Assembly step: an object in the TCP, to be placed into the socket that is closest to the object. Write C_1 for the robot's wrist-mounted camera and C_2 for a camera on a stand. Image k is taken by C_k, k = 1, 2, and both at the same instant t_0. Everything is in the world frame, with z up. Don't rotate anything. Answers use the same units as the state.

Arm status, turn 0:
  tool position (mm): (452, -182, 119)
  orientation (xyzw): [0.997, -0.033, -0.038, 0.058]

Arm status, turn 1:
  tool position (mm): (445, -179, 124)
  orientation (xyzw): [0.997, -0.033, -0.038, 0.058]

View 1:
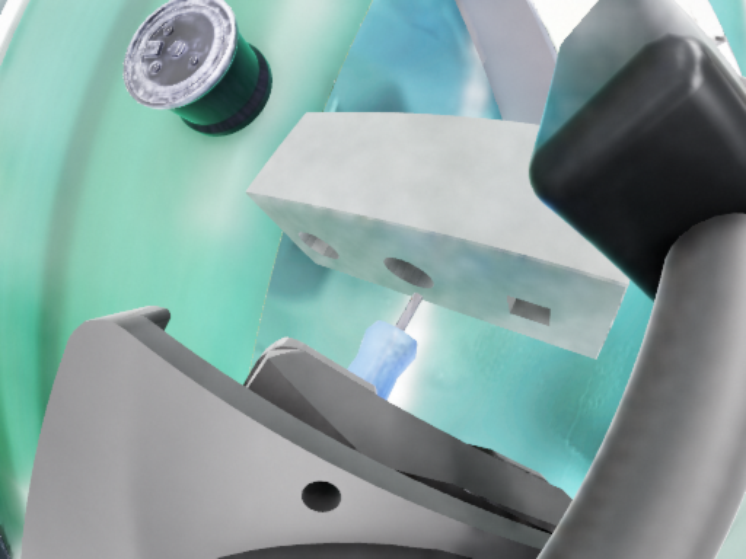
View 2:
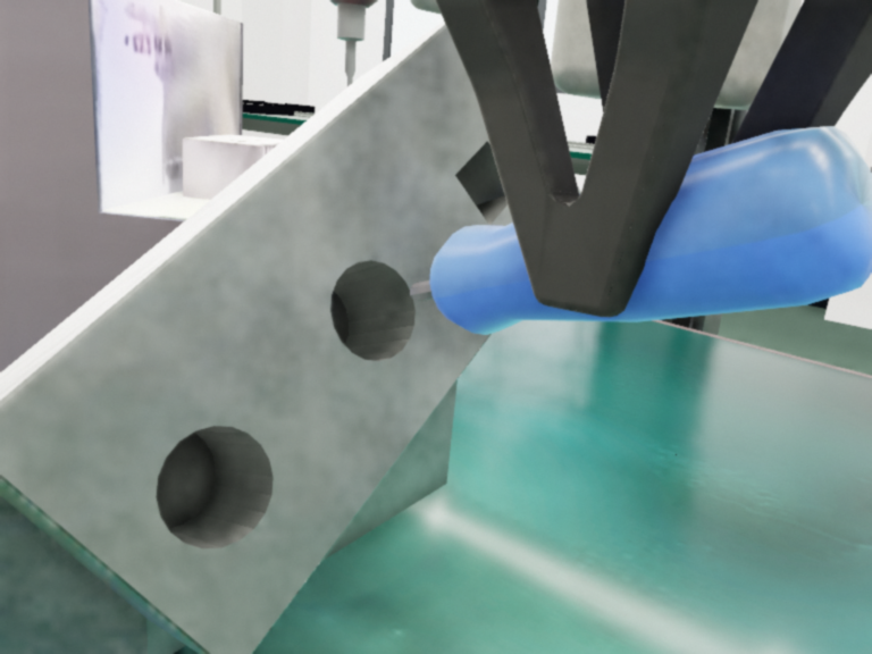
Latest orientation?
[0.997, -0.033, -0.038, 0.058]
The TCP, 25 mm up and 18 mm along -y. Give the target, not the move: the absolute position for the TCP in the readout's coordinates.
(445, -197, 149)
